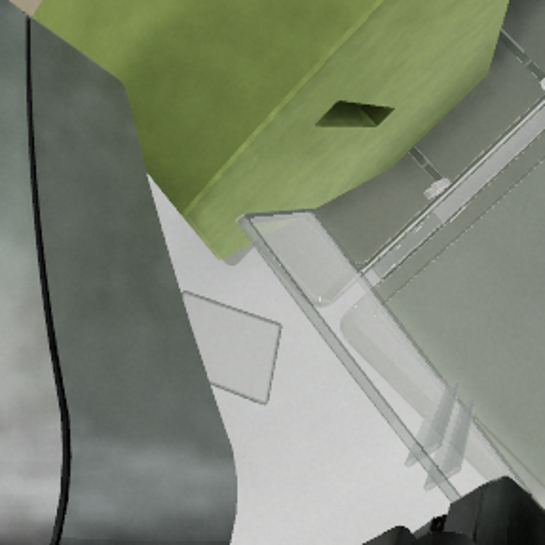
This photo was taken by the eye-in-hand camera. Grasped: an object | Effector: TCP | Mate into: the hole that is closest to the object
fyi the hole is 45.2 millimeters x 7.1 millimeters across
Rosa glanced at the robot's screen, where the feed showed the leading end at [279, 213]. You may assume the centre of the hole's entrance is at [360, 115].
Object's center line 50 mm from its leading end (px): [431, 412]
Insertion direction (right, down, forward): [-0.66, -0.74, 0.10]
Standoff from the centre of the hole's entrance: 7.2 mm
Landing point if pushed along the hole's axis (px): [256, 187]

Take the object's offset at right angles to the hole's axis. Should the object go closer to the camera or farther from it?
Farther

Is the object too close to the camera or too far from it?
Too close

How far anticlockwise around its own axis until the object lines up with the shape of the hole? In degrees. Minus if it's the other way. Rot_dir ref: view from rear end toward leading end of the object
6

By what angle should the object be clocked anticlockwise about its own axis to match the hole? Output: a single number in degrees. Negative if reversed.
6

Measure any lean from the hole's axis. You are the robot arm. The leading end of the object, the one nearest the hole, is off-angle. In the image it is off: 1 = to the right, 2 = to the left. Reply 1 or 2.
1

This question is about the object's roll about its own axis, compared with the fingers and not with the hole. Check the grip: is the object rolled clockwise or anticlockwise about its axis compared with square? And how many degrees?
Anticlockwise, 1°
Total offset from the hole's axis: 30.5 mm
